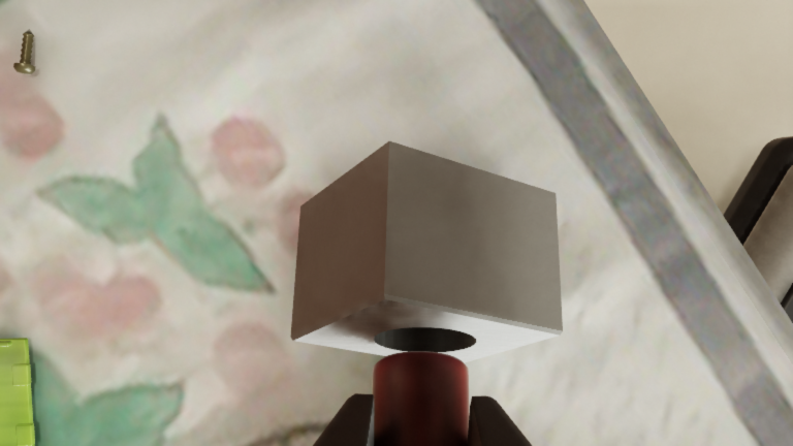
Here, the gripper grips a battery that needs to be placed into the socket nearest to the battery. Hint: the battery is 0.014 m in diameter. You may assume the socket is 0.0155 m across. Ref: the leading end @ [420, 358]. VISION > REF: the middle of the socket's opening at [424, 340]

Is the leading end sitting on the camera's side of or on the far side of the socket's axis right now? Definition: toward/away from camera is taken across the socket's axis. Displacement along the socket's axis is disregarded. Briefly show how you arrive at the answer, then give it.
Leading end at [420, 358], socket at [424, 340]
Gap along the axis ≈ 3.0 mm
Pushed straight in, it lands at [420, 338]
Its miss has a component of 2.5 px towards the camera
Scale that way ≈ 1.63 px/mm
Offset = 2.5 / 1.63 = 1.5 mm
Answer: Camera's side
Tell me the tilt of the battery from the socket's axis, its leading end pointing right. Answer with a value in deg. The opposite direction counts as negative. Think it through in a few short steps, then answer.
Leading end at [420, 358]
10 mm back along its center line: [420, 425]
If it were straight, that would be at [419, 426]
The difference has a component of 0.5 px right
At about 7.0 px/mm, that's 0.5 / 7.0 = 0.1 mm
Its back end leans asin(0.1 / 10) = 1° that way, so its leading end points left
Answer: -1
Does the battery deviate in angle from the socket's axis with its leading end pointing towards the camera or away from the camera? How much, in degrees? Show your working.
If it were straight, the battery would be seen about 77° from end-on
It's seen about 71° from end-on
Its back end leans 77 - 71 = 6° towards the camera, so its leading end points away from the camera
Answer: 6 degrees away
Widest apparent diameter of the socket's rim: 102 px
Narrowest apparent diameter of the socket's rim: 25 px
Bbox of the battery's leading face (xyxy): [375, 342, 465, 372]
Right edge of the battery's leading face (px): [466, 358]
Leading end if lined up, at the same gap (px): [424, 360]
